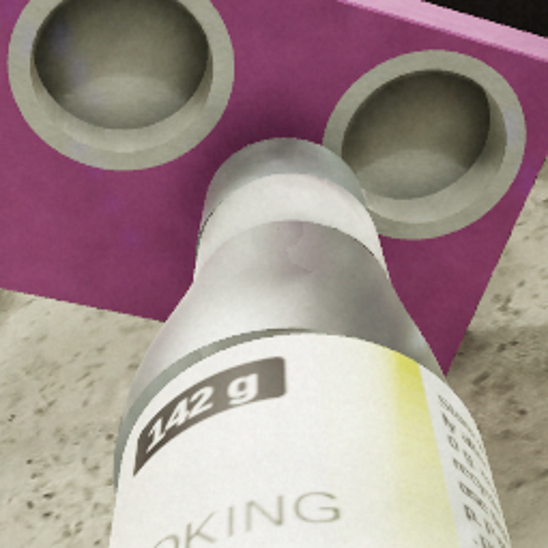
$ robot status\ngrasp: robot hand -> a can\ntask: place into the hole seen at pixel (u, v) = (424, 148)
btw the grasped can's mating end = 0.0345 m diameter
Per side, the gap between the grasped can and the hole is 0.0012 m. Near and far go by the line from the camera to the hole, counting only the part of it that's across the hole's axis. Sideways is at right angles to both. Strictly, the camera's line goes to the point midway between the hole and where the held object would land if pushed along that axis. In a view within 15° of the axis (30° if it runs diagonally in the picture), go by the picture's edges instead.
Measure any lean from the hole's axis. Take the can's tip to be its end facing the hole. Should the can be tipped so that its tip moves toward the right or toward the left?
Its tip should move toward the left.

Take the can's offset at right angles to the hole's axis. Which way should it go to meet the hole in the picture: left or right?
Right

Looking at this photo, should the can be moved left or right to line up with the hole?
It should be moved right.

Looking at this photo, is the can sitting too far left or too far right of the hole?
It's sitting too far left.
